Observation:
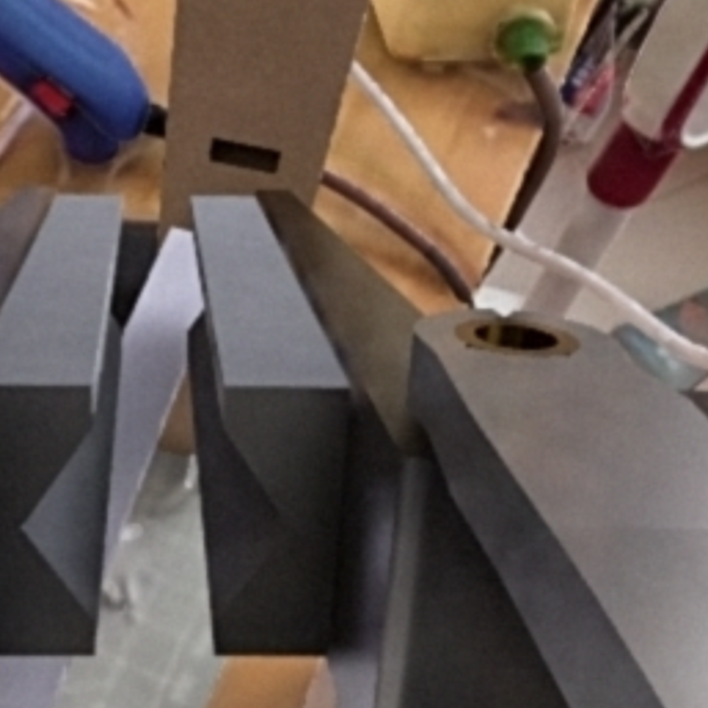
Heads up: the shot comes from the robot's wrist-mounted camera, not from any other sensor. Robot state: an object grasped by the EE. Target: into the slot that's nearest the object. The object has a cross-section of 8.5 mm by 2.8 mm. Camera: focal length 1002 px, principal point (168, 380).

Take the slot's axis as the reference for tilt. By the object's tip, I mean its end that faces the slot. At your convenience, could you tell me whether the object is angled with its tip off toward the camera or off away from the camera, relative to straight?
Away
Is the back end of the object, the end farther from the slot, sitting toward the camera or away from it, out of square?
Toward the camera
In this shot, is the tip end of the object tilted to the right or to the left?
It's tilted to the right.
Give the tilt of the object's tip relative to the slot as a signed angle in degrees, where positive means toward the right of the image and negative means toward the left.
+6°
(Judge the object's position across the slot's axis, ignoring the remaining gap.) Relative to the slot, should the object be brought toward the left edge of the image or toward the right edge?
It should be brought toward the right edge.
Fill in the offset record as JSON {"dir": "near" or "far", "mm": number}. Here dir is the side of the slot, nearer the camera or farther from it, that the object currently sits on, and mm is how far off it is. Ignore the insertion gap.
{"dir": "near", "mm": 4}
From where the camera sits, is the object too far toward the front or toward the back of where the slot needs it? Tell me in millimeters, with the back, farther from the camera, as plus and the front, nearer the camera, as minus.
-4 mm
